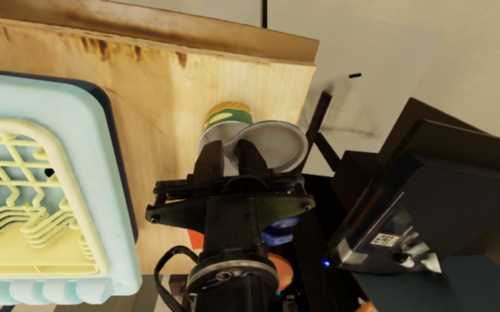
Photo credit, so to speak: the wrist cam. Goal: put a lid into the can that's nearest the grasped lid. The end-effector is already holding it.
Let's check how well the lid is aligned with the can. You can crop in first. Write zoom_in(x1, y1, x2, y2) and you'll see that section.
zoom_in(120, 0, 370, 250)
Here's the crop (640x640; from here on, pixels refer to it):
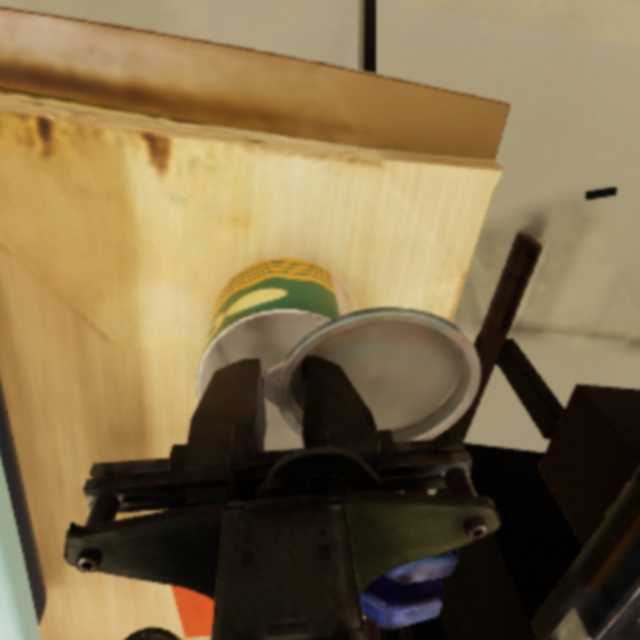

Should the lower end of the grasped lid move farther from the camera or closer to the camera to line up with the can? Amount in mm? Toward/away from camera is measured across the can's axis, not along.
farther, 8.7 mm

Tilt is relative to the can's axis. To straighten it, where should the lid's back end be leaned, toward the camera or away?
It should be leaned toward the camera.

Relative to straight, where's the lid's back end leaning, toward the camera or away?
It's leaning away from the camera.

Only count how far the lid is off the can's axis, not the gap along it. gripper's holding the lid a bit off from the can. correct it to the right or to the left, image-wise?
to the left

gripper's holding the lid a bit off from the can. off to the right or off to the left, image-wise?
to the right

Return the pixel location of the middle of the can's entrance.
(286, 390)

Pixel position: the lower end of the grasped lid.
(375, 374)

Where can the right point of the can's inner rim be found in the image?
(371, 380)

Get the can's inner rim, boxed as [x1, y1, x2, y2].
[199, 312, 371, 456]

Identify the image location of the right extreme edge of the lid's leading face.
(461, 364)

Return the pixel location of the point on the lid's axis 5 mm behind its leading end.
(377, 385)

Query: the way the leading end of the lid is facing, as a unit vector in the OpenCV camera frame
[-0.08, -0.73, 0.68]

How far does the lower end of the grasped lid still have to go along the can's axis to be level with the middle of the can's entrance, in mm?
10.7 mm

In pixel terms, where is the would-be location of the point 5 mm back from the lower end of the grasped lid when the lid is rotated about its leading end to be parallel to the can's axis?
(377, 382)

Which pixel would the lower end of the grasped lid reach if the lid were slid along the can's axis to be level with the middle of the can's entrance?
(371, 359)
